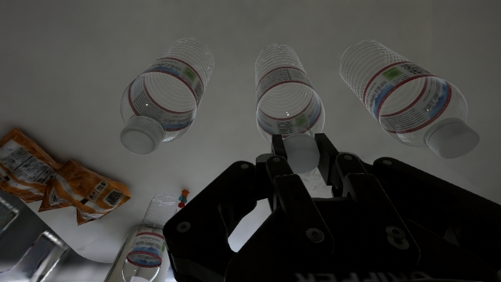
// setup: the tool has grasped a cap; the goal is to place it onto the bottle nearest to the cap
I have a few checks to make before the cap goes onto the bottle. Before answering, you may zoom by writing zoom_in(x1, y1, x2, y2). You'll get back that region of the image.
zoom_in(250, 80, 350, 180)
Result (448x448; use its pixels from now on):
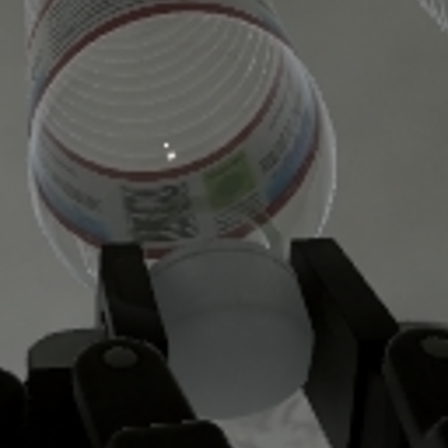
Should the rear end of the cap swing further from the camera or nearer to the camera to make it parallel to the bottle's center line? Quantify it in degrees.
Nearer, 2°
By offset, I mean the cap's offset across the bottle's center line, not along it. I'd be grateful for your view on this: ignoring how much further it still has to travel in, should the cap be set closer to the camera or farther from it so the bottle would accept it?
farther
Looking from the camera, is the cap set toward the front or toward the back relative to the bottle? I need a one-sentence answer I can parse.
It is set toward the front.
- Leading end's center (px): (213, 303)
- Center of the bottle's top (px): (203, 265)
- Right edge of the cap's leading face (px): (298, 283)
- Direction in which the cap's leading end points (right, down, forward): [0.00, -0.64, 0.77]
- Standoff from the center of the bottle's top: 16 mm
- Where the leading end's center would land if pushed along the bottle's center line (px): (198, 246)
